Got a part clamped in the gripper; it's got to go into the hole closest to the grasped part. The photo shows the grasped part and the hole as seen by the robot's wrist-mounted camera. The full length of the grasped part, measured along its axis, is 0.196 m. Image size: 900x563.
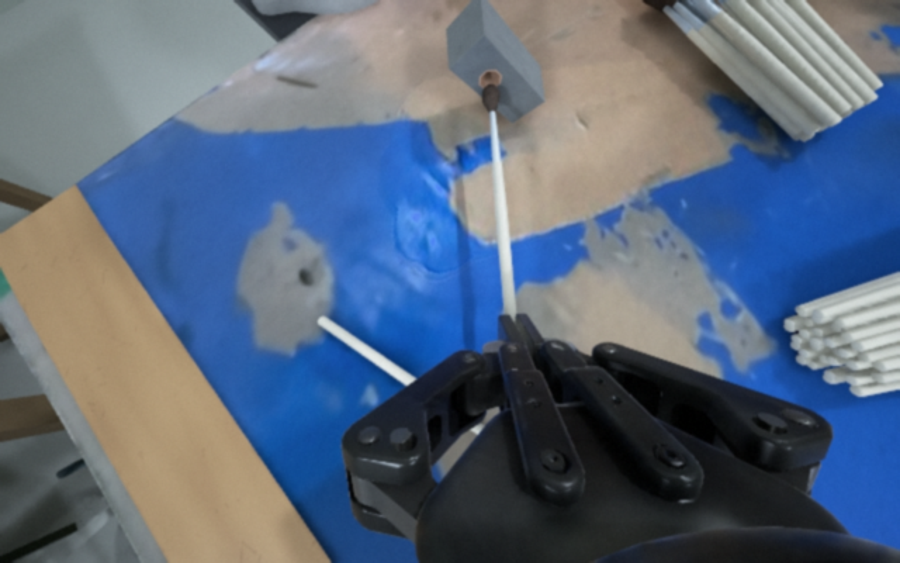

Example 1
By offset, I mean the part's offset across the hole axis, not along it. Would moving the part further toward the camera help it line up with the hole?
Yes

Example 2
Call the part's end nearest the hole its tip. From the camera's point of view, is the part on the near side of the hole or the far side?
The far side.

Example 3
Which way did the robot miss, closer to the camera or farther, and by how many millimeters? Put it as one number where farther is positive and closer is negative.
+4 mm
